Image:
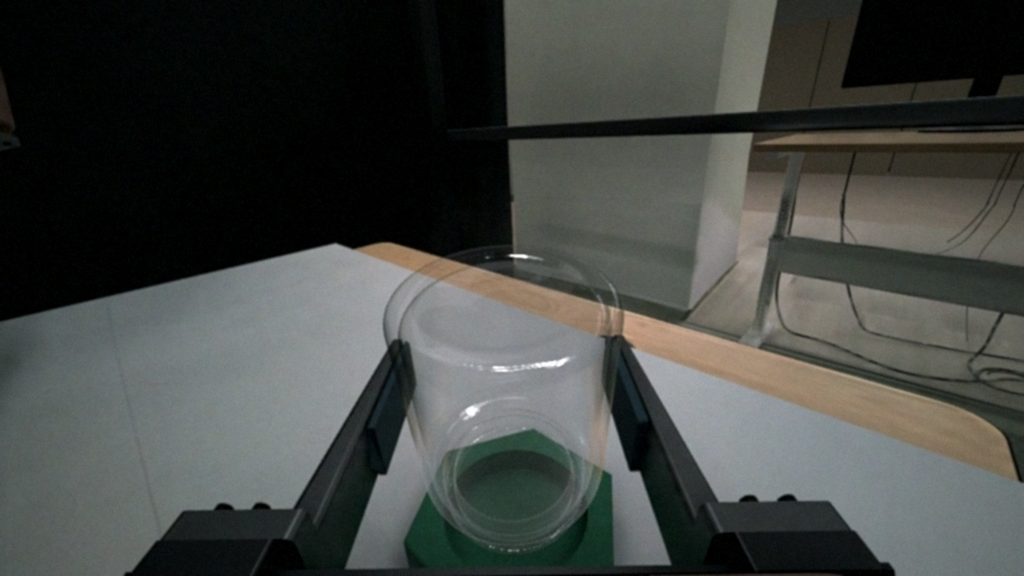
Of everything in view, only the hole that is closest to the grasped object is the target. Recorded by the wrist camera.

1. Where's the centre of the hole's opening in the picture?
x=515, y=504
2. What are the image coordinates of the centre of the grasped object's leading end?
x=514, y=481
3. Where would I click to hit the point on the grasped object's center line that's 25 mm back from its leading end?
x=512, y=446
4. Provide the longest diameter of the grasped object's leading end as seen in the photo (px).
135
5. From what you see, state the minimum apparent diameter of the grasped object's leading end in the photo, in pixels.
129
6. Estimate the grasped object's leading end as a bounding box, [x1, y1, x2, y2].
[447, 425, 581, 555]
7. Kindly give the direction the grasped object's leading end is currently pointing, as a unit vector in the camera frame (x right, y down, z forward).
[0.04, 0.85, 0.53]
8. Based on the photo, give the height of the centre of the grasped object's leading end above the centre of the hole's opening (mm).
8.9
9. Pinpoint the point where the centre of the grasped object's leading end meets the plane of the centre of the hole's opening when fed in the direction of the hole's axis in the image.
x=515, y=495
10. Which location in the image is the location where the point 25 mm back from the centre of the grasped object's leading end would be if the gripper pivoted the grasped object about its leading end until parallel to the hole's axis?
x=512, y=438
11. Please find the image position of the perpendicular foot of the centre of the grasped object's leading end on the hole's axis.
x=514, y=490
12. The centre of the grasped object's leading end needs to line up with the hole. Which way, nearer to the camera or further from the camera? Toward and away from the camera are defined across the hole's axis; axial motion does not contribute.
nearer
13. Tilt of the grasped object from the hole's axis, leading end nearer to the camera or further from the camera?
further
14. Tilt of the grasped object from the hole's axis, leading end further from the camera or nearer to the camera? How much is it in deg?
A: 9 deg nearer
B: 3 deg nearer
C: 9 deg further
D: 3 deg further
C
